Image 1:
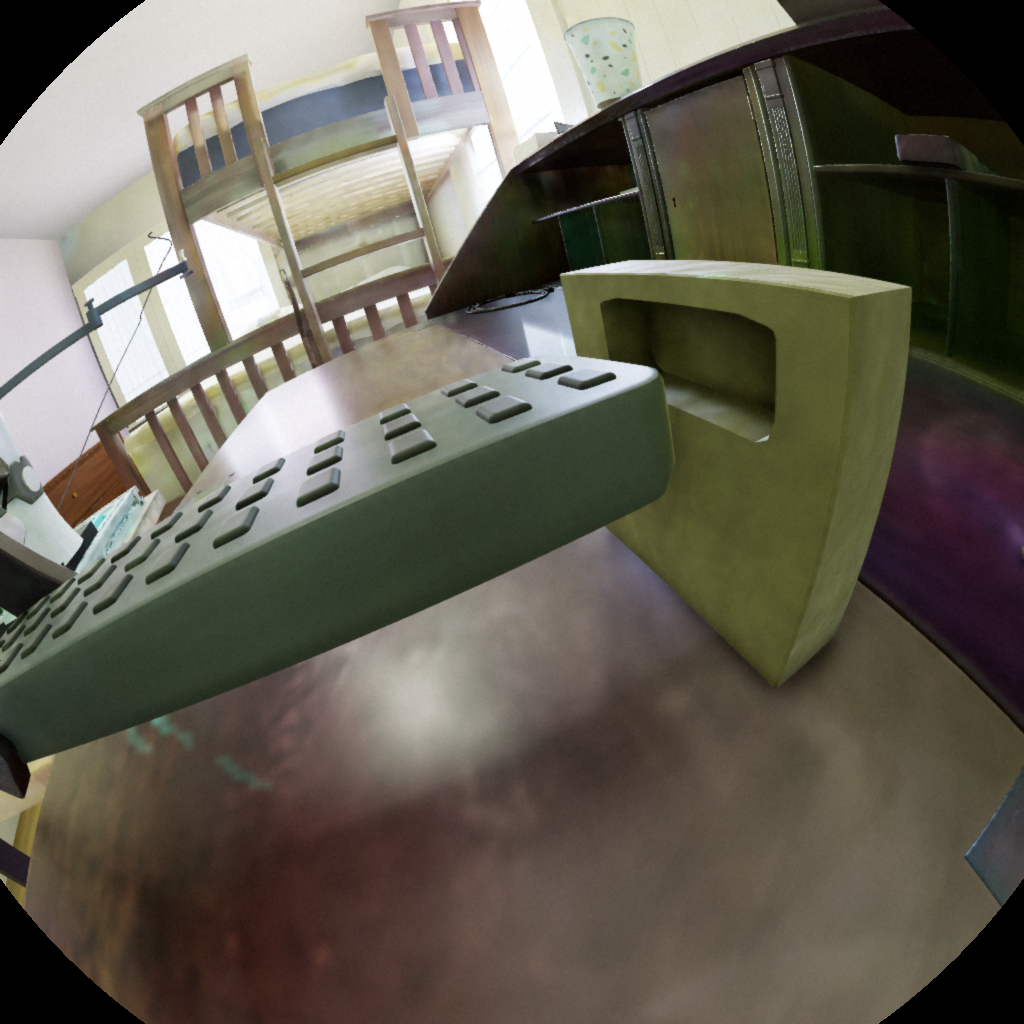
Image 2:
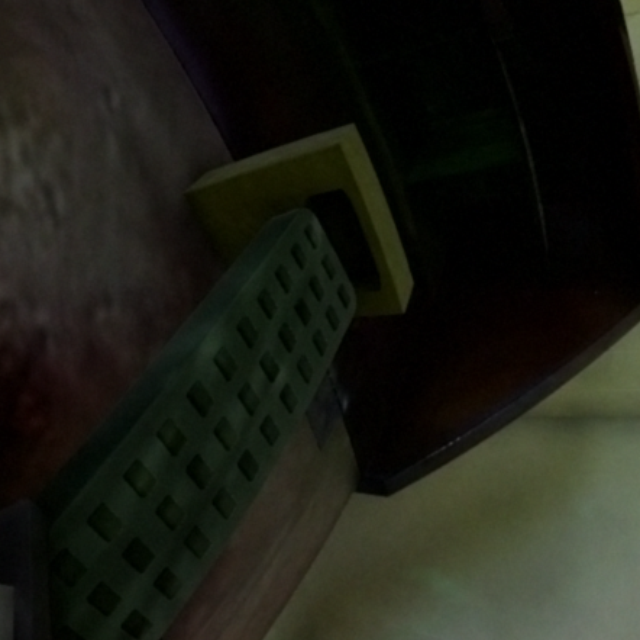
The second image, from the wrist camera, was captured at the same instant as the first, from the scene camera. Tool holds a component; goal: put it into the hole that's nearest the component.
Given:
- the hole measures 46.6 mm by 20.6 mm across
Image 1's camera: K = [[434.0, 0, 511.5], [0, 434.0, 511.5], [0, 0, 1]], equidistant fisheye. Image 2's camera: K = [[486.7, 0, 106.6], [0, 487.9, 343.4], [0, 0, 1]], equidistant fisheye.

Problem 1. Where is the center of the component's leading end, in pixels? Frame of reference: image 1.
(608, 402)
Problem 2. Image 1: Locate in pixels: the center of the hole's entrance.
(674, 357)
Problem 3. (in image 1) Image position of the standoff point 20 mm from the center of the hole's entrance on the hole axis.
(583, 387)
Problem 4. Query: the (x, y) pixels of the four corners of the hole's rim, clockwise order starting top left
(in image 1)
(598, 296), (775, 321), (772, 451), (612, 382)
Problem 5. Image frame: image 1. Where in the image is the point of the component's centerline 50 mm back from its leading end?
(343, 511)
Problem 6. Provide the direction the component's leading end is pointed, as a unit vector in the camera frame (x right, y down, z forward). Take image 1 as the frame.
[0.90, -0.40, 0.18]
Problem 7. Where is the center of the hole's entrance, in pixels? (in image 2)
(344, 245)
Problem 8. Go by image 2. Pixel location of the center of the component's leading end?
(317, 257)
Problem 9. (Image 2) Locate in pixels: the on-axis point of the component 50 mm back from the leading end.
(264, 342)
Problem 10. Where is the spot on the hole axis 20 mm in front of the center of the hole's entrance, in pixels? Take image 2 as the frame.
(329, 273)
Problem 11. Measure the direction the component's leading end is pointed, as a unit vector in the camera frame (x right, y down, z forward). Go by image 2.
[0.61, -0.65, 0.46]
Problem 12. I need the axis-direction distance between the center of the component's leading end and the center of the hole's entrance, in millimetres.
13 mm
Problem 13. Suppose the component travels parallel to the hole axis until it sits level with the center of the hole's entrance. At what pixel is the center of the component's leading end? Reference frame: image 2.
(328, 239)
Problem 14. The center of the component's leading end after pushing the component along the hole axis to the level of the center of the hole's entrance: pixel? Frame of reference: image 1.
(664, 382)
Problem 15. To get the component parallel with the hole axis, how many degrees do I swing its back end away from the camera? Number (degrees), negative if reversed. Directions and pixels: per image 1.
0
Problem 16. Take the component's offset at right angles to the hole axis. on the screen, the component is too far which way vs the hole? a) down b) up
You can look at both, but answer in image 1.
a
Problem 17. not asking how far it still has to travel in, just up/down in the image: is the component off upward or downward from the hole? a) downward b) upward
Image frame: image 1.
a
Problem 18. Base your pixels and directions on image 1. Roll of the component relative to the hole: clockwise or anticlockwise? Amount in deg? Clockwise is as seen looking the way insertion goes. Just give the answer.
Anticlockwise, 6°
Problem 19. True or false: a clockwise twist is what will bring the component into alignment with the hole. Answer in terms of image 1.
True
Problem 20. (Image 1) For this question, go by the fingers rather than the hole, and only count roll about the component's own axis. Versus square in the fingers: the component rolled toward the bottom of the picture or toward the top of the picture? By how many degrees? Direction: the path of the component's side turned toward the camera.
Up, 7°
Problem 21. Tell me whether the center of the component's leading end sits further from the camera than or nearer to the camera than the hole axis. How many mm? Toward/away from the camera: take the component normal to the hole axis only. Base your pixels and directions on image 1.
Further, 6 mm
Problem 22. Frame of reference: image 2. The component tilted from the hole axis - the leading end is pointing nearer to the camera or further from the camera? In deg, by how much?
0°
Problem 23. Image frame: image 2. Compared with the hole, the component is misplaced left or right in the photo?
Left
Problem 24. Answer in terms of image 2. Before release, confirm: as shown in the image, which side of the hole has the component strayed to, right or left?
Left
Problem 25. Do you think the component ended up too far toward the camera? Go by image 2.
No
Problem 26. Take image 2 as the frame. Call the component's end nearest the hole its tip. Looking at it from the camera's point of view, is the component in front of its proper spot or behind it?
behind
